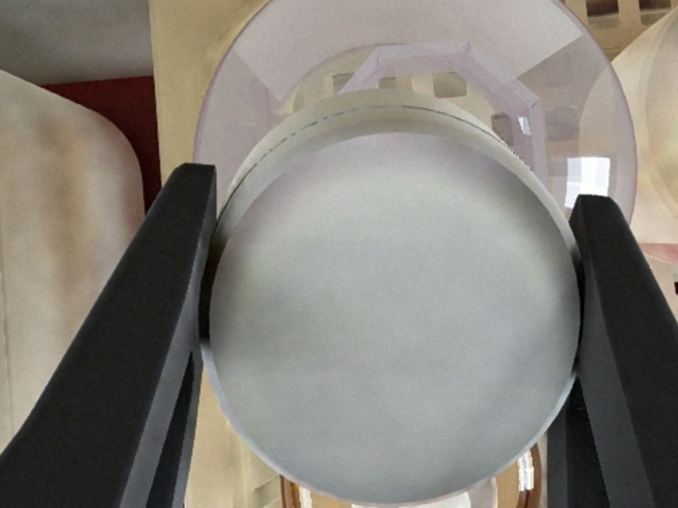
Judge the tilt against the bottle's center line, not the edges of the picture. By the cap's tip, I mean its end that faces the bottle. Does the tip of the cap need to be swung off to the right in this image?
Yes.
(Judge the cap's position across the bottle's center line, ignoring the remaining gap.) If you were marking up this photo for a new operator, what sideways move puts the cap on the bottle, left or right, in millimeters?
Right, 6 mm
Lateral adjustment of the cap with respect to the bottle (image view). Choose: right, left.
Right
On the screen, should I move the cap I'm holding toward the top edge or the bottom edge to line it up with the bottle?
top
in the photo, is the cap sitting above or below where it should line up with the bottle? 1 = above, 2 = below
2
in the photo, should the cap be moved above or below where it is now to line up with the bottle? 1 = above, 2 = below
1
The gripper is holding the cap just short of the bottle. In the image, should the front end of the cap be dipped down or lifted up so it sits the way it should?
down
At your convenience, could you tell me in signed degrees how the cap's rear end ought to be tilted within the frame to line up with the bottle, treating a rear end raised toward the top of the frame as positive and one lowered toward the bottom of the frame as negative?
+9.7°
